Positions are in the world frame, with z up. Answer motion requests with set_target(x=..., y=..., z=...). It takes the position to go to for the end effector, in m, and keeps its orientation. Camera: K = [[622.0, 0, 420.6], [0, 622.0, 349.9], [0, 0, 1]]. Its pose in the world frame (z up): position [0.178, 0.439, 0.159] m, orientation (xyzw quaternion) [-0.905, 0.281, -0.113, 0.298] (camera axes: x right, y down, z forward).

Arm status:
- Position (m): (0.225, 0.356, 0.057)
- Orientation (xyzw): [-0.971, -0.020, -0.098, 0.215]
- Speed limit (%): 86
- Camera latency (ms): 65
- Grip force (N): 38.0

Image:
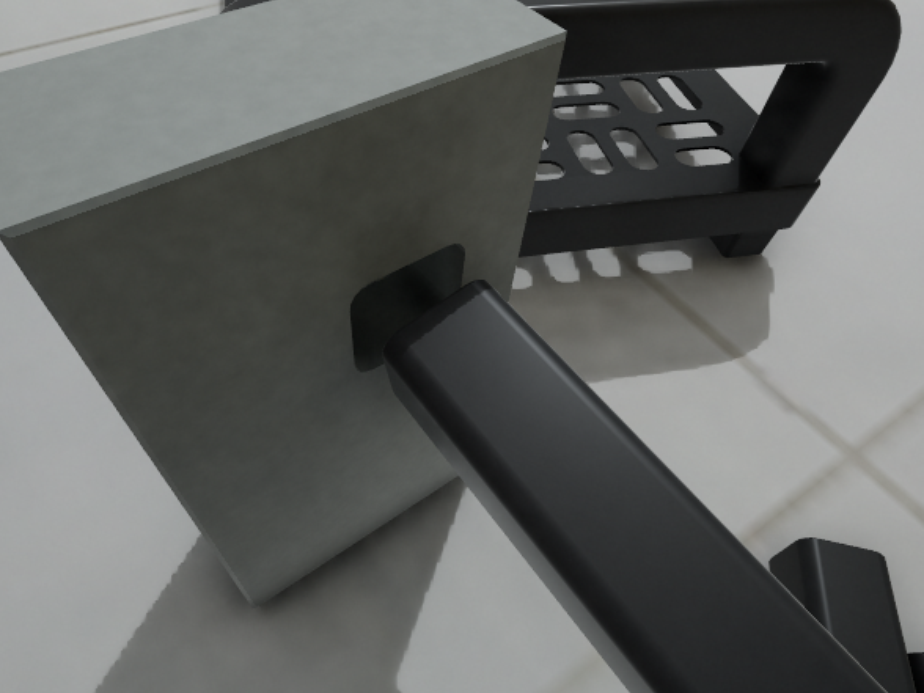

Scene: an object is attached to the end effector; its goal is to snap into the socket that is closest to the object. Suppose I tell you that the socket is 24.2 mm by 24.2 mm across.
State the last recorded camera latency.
65 ms
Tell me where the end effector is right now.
(0.225, 0.356, 0.057)
